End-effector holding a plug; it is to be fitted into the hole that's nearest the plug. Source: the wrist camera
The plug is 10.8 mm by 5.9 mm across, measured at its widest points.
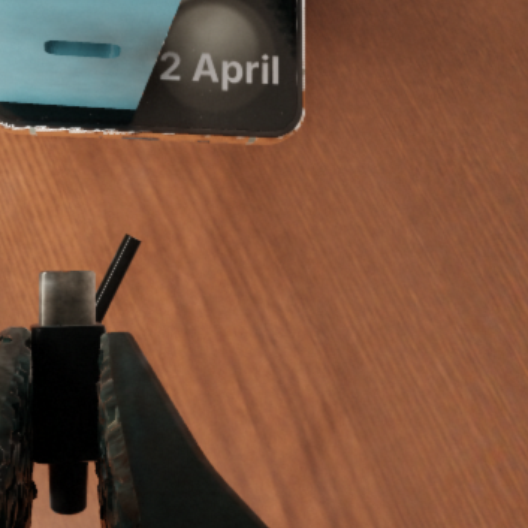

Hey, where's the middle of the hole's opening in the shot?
(82, 49)
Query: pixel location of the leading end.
(67, 271)
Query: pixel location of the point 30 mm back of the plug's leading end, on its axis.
(68, 496)
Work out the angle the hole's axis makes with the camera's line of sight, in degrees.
72°
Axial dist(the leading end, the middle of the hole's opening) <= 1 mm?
No
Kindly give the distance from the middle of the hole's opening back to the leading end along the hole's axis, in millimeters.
35 mm
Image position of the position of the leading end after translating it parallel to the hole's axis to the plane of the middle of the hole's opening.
(82, 40)
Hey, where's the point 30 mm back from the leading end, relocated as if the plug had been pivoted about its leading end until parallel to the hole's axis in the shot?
(52, 497)
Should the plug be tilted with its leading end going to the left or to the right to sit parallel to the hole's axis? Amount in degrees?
Right, 4°
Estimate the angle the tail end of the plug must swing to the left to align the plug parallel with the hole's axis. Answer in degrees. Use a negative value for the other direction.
4
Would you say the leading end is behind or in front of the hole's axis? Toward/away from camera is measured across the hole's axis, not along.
In front
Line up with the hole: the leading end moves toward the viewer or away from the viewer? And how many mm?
Away, 4 mm
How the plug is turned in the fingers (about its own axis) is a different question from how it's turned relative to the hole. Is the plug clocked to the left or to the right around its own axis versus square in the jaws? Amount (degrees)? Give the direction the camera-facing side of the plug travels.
Right, 10°
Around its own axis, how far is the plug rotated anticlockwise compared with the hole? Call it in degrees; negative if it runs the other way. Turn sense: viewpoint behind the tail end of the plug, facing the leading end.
-9
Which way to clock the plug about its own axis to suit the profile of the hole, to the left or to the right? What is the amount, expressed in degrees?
Left, 9°
